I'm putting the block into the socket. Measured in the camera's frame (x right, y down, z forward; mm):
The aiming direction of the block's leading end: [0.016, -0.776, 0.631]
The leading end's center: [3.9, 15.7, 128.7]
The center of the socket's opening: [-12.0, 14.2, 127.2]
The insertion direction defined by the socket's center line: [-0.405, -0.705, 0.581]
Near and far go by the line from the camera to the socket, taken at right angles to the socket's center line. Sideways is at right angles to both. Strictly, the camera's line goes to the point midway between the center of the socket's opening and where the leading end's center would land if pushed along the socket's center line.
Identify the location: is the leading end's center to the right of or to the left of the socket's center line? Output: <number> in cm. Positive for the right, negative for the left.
1.36
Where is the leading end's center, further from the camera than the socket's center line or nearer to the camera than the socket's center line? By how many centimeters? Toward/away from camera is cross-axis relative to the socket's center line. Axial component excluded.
further, 0.53 cm
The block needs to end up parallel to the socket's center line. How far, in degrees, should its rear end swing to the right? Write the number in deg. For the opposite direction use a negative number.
24
